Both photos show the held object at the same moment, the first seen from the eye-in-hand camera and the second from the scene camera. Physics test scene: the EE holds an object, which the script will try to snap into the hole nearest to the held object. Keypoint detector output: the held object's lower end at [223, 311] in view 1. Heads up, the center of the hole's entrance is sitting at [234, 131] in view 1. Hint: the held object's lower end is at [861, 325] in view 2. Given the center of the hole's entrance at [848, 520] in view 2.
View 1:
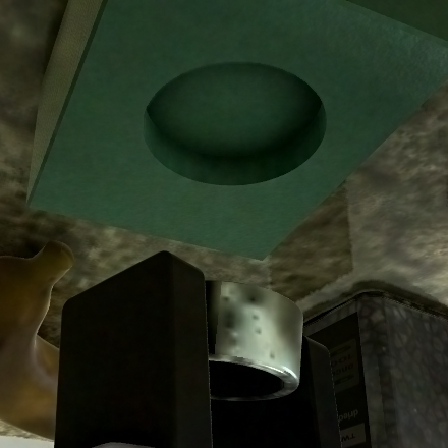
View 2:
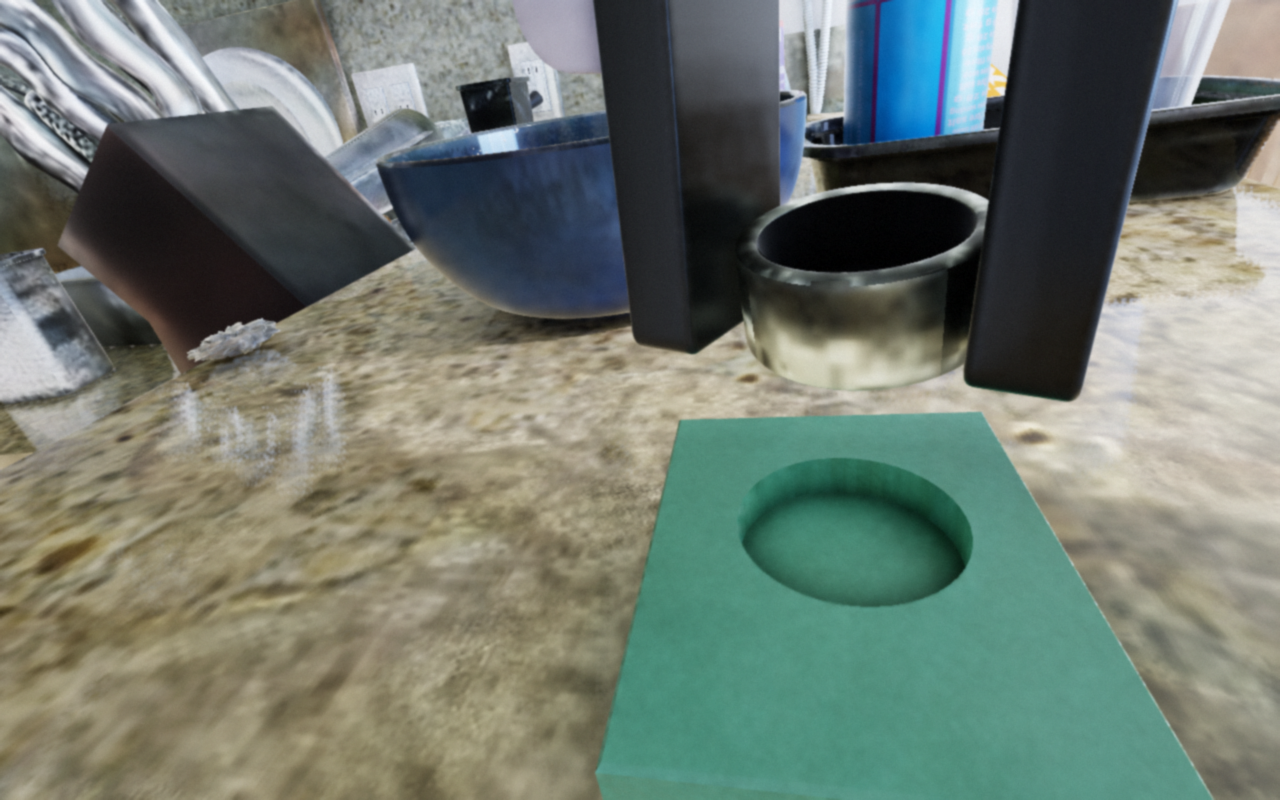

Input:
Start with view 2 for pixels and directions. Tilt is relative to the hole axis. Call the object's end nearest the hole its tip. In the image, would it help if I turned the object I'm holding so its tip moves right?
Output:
No

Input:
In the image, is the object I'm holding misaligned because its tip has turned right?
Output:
Yes

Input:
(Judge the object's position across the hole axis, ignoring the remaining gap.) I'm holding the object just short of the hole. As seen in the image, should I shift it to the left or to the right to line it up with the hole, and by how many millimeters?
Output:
To the left, 0.7 mm

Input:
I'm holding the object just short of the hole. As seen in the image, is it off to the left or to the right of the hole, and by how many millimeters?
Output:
To the right, 0.7 mm

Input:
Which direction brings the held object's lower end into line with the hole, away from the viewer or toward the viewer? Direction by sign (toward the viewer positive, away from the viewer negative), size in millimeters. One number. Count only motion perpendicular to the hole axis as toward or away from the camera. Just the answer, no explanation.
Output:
-4.9

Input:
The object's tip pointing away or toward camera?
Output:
away

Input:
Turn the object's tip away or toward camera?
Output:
toward
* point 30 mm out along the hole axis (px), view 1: [237, 294]
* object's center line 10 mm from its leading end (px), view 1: [217, 374]
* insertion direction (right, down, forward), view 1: [0.00, -0.91, 0.42]
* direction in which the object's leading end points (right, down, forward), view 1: [0.10, -0.94, 0.33]
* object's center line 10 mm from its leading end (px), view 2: [860, 235]
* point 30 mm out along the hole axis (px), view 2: [854, 312]
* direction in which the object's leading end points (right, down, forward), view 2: [0.21, 0.80, 0.56]
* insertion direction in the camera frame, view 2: [0.14, 0.87, 0.47]
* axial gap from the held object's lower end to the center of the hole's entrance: 30.5 mm
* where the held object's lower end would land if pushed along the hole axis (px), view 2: [853, 546]
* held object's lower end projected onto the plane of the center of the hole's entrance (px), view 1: [221, 148]

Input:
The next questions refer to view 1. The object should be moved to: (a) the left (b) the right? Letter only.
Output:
b
